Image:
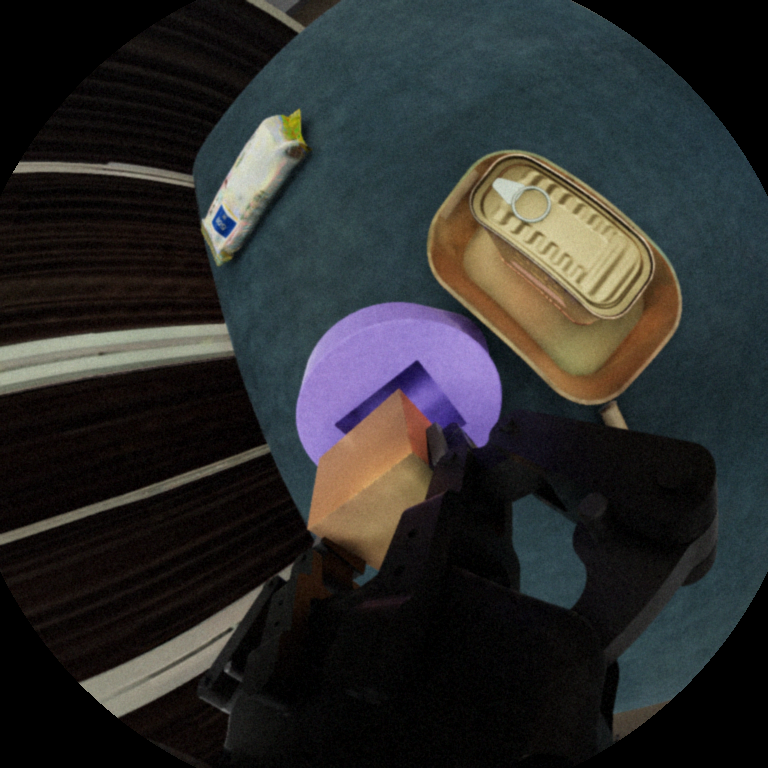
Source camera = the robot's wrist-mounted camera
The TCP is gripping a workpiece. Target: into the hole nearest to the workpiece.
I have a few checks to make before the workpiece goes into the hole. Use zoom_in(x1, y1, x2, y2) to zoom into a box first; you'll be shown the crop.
zoom_in(280, 260, 600, 580)
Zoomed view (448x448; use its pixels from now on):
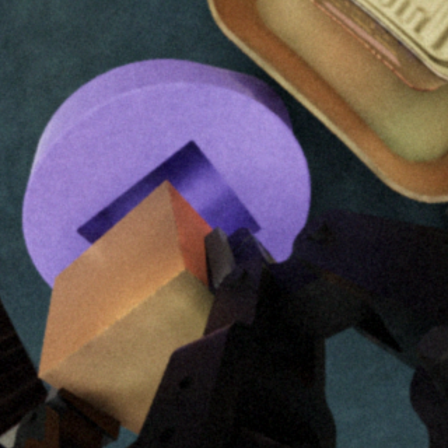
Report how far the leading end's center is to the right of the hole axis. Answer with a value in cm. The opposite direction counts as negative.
-1.05
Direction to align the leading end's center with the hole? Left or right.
right
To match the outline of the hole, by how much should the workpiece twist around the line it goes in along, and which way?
Clockwise, 3°.
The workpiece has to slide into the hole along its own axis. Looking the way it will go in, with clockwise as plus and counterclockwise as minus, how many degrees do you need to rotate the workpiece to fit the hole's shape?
+3°
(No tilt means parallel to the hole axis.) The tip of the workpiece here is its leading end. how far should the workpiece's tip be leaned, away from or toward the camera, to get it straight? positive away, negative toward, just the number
-9°
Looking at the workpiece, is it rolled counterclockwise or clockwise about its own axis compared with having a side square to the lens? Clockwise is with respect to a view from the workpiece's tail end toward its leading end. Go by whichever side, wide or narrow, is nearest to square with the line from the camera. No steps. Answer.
counterclockwise
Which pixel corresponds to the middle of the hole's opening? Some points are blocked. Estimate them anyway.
(174, 229)
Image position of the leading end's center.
(156, 275)
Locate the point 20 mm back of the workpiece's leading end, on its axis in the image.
(163, 309)
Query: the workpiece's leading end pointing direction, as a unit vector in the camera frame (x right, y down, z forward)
[-0.08, -0.34, 0.94]
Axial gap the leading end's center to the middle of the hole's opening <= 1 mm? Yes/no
no
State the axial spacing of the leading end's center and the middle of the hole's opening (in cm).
2.28 cm
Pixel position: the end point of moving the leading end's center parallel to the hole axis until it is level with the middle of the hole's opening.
(148, 236)
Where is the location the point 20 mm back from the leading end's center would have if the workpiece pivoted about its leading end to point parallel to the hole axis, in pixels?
(165, 316)
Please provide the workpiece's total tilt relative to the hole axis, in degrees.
9 degrees
